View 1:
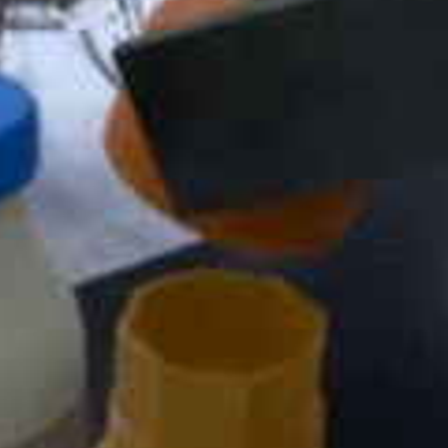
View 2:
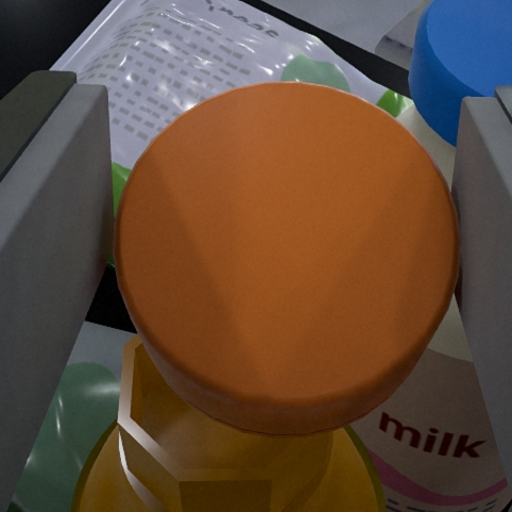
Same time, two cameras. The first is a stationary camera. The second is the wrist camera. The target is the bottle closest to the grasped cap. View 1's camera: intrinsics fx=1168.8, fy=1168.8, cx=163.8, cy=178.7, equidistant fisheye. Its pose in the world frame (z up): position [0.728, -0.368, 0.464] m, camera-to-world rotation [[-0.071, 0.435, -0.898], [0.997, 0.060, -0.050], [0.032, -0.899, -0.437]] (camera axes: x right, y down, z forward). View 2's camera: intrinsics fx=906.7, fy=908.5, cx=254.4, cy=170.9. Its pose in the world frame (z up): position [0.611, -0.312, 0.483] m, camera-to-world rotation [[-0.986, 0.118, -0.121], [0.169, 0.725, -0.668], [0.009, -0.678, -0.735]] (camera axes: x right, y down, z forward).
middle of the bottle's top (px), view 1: (223, 321)
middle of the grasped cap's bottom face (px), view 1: (225, 175)
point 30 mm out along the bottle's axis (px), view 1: (237, 98)
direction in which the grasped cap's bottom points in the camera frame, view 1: [-0.34, 0.80, 0.50]
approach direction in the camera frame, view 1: [-0.03, 0.90, 0.44]
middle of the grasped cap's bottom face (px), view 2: (283, 285)
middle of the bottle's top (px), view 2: (224, 380)
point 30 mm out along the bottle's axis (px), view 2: (219, 222)
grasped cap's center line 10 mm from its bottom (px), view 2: (285, 255)
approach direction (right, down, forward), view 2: [-0.01, 0.68, 0.73]
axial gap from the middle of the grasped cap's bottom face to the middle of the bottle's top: 16.9 mm
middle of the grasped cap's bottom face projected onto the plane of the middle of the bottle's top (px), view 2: (279, 366)
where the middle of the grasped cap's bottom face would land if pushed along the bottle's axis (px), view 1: (218, 292)
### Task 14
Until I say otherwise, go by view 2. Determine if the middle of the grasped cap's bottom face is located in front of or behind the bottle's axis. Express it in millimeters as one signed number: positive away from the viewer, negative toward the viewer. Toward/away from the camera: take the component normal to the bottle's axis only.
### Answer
+2.0
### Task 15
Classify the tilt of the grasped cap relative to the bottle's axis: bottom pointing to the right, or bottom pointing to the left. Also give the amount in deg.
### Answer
right, 1°
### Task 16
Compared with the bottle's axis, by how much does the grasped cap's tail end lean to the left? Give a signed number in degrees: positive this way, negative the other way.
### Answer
+1
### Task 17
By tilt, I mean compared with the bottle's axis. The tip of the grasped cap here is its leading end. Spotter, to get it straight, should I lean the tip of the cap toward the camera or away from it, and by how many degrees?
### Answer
Toward the camera, 19°
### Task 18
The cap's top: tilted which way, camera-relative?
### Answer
Toward the camera.
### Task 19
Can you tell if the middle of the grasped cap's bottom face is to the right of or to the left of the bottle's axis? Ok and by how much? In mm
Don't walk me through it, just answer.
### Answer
right, 6.6 mm
